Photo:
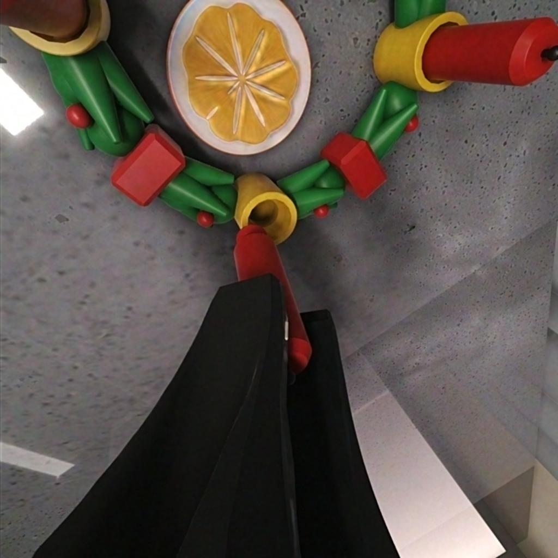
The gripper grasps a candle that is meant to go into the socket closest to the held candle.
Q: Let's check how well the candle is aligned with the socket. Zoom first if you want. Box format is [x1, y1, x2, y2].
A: [200, 170, 330, 300]
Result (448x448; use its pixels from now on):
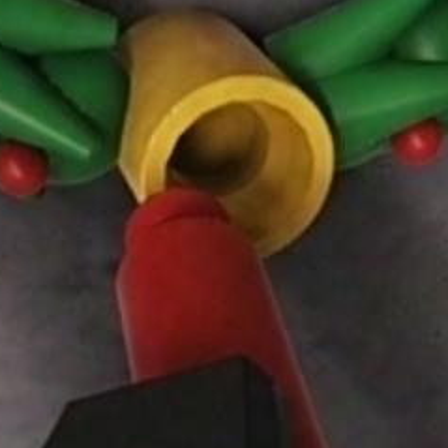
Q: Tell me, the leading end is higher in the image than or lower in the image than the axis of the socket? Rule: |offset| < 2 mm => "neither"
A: lower
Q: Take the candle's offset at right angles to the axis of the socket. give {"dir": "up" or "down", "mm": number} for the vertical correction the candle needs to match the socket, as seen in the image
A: {"dir": "up", "mm": 3.5}
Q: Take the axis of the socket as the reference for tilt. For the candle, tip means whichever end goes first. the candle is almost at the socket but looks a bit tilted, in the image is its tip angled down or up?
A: its tip is angled up.
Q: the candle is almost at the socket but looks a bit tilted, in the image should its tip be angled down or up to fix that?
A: its tip should be angled down.
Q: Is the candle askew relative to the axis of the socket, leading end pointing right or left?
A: right
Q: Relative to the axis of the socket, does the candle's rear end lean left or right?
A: left
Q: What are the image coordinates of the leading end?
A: (177, 227)
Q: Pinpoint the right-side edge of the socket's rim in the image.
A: (314, 165)
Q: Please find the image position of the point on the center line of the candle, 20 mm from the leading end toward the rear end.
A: (205, 336)
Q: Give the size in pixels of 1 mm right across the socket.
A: 8.1
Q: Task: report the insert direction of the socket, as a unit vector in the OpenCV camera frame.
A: [-0.32, -0.54, 0.78]
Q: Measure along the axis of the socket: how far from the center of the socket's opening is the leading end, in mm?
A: 3.9 mm
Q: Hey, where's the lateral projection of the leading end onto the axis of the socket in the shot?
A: (250, 188)
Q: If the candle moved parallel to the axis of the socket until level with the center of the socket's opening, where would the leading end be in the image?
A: (168, 213)
